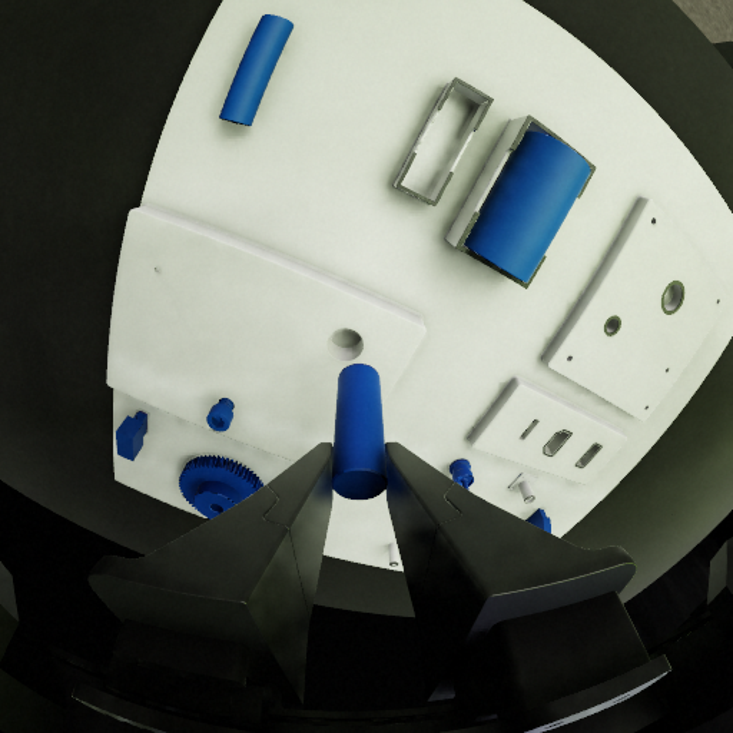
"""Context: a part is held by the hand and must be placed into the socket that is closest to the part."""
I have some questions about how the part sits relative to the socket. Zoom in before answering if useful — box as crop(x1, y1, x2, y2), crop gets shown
crop(250, 280, 490, 520)
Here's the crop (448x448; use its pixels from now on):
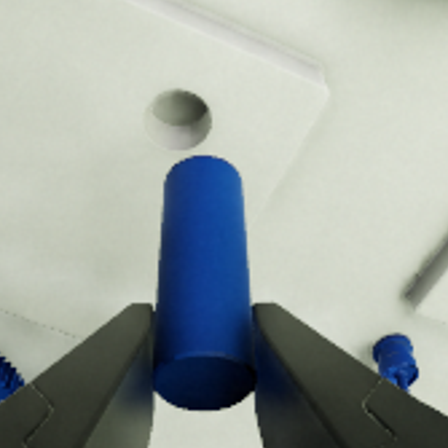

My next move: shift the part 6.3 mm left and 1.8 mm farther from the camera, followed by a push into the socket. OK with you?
No. Tilt the part's tail end 6 degrees closer to the camera, pivoting on its leading end. Then make that move, and push it straight in.
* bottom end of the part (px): (203, 185)
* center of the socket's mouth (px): (177, 121)
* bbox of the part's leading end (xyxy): [164, 153, 242, 215]
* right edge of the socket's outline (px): (211, 122)
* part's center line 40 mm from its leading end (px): (203, 339)
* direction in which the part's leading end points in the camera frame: [-0.02, -0.59, 0.81]
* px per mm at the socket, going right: 4.1
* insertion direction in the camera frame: [-0.02, -0.50, 0.87]
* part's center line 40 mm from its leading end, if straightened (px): (204, 320)
